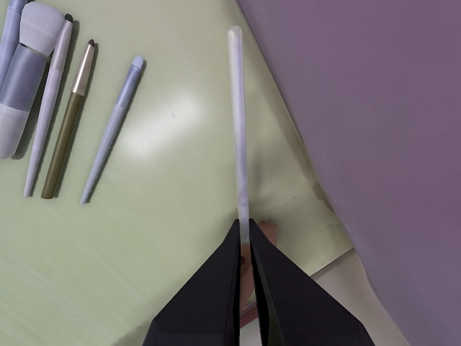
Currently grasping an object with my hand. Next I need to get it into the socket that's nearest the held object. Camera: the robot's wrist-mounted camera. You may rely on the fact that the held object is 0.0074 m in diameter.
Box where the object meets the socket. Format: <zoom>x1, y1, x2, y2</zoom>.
<zoom>210, 190, 310, 290</zoom>
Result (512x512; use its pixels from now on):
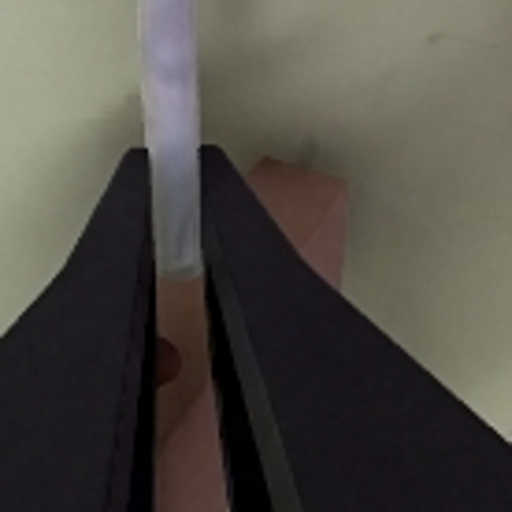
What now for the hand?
Tilt the object's tail end 3° right and 7° away from the camera, pivoting on its leading end. Move the object 4.7 mm left. Then slide it straight in.
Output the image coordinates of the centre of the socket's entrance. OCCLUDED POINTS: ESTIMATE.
(144, 359)
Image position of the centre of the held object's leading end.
(178, 269)
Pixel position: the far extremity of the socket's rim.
(146, 332)
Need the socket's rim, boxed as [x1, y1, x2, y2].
[108, 333, 182, 387]
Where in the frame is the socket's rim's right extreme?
(182, 361)
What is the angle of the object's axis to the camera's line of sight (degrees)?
48
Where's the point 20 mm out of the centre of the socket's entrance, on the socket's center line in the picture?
(146, 237)
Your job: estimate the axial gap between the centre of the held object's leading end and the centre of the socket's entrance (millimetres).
15.4
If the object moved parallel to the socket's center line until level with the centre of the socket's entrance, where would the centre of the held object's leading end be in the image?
(176, 362)
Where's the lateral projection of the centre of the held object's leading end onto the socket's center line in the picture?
(146, 266)
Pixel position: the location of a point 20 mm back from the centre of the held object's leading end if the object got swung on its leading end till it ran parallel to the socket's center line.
(181, 141)
